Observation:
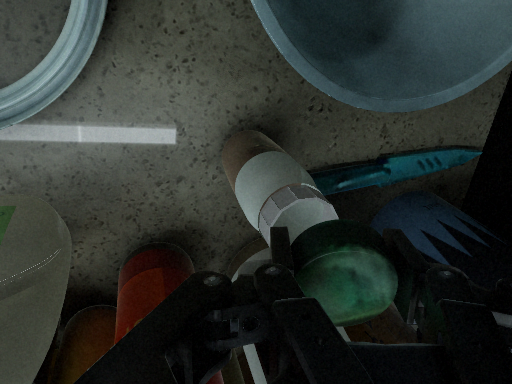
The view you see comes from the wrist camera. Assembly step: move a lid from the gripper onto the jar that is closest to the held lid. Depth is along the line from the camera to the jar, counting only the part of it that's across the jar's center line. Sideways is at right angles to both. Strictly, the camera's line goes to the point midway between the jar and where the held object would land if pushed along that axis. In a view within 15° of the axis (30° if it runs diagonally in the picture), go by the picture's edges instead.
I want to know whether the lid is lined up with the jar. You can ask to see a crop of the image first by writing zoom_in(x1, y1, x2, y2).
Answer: zoom_in(210, 110, 430, 330)
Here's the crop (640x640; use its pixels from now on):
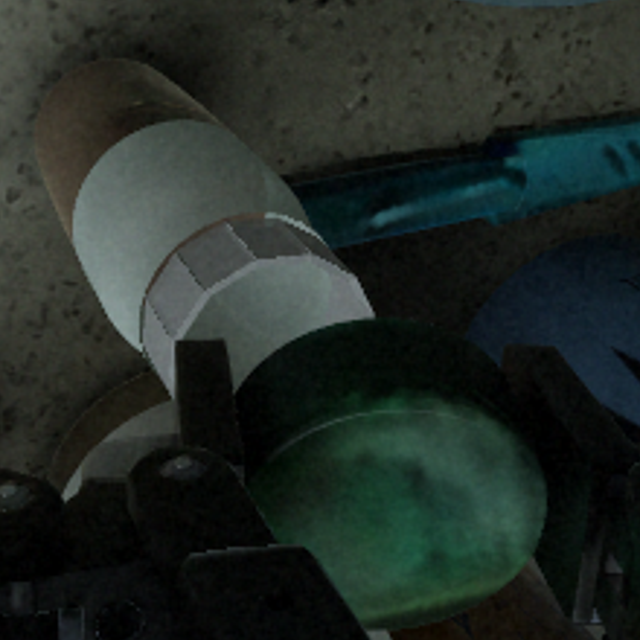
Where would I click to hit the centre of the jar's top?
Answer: (273, 354)
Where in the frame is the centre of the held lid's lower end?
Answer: (367, 436)
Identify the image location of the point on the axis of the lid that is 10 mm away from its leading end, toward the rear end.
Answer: (379, 486)
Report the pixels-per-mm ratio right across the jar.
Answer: 6.2
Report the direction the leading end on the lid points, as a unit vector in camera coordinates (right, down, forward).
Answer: [0.02, -0.52, 0.85]
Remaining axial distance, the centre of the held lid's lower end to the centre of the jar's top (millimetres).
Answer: 27.6 mm
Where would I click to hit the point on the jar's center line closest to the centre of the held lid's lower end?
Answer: (347, 454)
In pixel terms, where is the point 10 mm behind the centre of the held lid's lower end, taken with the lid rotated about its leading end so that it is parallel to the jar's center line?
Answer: (401, 479)
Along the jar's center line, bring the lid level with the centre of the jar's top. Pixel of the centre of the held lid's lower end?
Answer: (290, 338)
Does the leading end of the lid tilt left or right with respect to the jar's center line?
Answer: Right
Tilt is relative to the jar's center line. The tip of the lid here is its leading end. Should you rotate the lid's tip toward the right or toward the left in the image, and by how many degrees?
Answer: Toward the left, 17°
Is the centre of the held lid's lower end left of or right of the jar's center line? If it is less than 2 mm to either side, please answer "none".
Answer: Right
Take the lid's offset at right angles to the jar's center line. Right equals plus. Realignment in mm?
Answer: -3.8 mm
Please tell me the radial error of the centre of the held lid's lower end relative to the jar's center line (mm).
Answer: 3.8
